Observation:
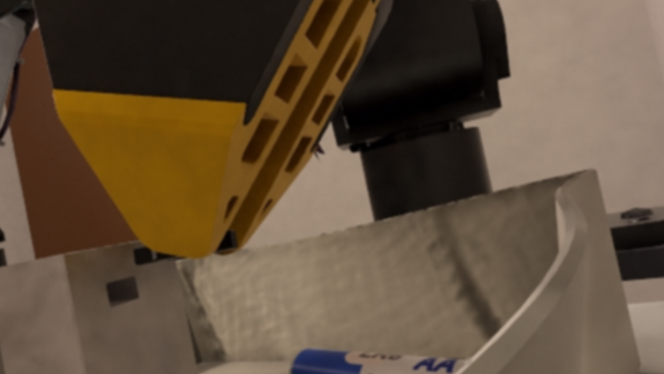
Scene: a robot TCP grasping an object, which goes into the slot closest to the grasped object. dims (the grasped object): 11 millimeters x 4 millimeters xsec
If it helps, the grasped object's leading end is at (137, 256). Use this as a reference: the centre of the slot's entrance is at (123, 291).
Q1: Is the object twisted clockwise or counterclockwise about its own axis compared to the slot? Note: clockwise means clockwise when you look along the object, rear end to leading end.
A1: Clockwise

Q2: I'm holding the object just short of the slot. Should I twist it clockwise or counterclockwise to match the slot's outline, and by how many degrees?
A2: Counterclockwise, 6 degrees.

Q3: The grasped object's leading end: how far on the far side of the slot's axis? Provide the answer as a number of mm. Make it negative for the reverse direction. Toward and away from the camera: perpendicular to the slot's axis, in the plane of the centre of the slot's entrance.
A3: 0.5

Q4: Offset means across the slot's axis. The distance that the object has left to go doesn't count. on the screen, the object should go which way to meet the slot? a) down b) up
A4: a

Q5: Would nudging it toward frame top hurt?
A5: Yes

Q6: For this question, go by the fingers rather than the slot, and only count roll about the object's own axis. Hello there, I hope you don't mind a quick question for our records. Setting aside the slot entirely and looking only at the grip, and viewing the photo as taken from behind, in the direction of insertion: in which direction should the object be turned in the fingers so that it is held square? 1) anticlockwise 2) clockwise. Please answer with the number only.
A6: 1

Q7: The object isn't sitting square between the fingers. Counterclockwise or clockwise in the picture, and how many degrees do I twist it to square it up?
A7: Counterclockwise, 6°

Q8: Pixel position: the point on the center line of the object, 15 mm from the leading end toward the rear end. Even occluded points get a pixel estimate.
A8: (196, 246)

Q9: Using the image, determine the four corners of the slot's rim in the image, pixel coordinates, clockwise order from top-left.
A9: (105, 283), (134, 275), (139, 297), (110, 307)

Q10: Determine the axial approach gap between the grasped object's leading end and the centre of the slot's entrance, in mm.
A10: 5.1 mm

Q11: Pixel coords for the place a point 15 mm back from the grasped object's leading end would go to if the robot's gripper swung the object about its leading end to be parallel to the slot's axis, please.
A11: (195, 245)

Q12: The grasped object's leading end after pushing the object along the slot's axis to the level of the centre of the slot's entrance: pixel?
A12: (119, 260)
